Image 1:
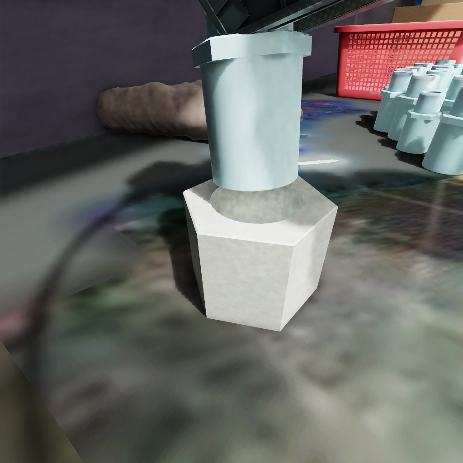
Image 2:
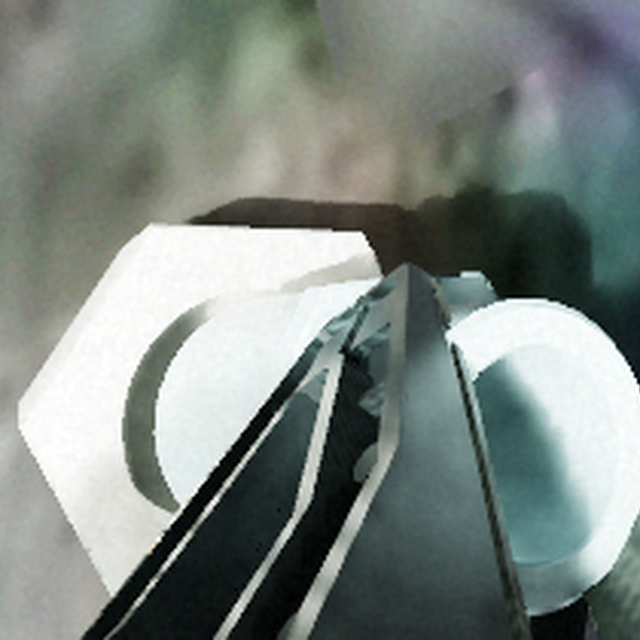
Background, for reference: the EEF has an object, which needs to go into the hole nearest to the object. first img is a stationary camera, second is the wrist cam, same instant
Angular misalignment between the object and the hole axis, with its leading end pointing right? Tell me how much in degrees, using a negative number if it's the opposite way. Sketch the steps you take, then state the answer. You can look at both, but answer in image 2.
Leading end at [272, 417]
50 mm back along its center line: [469, 444]
If it were straight, that would be at [399, 461]
The difference has a component of 72.6 px right
At about 10.44 px/mm, that's 72.6 / 10.44 = 7.0 mm
Its tail end leans asin(7.0 / 50) = 8° that way, so its leading end points left
=> -8

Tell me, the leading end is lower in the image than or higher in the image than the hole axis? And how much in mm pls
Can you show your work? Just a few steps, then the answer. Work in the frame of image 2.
Leading end at [272, 417], hole at [255, 418]
Gap along the axis ≈ 8.7 mm
Pushed straight in, it lands at [258, 412]
Its miss has a component of 5.6 px up in the image
Scale that way ≈ 7.36 px/mm
Offset = 5.6 / 7.36 = 0.8 mm
=> higher, 0.8 mm

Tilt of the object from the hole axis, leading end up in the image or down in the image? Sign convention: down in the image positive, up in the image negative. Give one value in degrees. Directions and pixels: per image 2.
1

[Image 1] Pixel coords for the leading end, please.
[254, 177]

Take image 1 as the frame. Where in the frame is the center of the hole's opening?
[256, 197]

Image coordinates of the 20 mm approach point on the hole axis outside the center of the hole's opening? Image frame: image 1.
[258, 147]

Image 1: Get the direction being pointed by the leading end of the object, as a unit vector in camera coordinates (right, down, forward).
[0.08, 0.87, 0.48]

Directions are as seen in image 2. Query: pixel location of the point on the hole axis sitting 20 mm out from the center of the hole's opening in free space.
[290, 431]

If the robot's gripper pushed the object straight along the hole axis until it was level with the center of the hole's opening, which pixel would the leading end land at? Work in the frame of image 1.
[253, 197]

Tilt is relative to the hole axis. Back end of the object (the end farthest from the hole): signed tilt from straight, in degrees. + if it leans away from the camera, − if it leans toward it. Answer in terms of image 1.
7°

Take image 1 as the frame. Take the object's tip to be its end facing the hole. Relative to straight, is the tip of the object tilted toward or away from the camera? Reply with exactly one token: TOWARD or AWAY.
TOWARD

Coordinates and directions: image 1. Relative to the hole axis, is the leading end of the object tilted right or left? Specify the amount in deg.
right, 4°

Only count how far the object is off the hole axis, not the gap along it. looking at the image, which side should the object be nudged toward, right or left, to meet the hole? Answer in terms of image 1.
right
